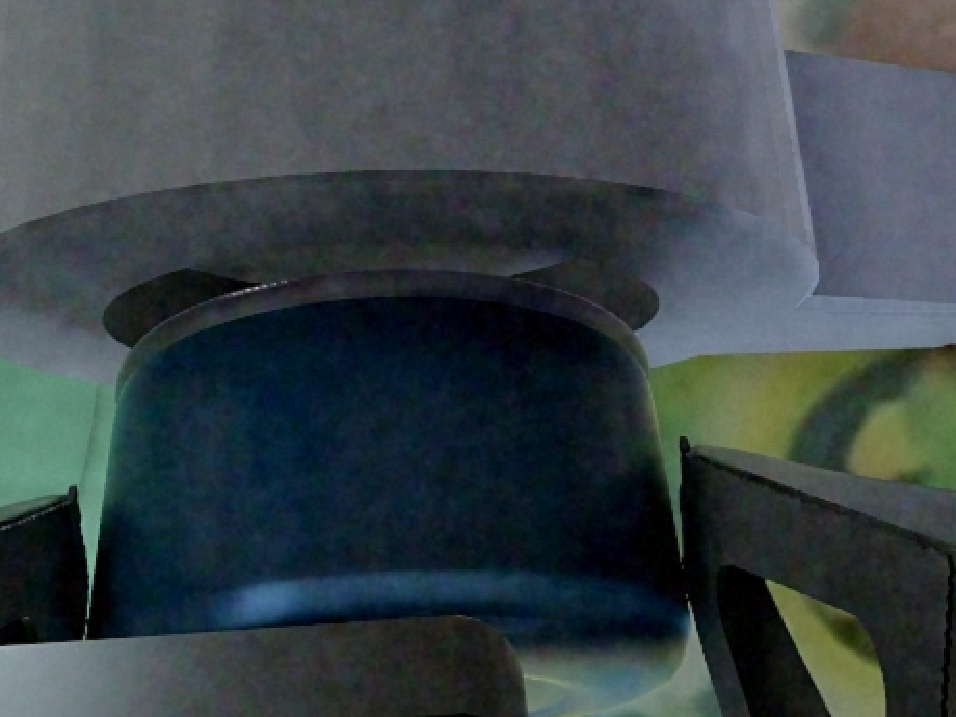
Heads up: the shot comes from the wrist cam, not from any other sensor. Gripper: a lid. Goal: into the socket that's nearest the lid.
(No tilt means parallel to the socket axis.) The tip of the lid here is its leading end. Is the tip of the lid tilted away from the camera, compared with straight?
Yes
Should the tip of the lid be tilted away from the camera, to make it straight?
No
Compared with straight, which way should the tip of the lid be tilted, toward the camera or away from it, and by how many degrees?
Toward the camera, 11.0°
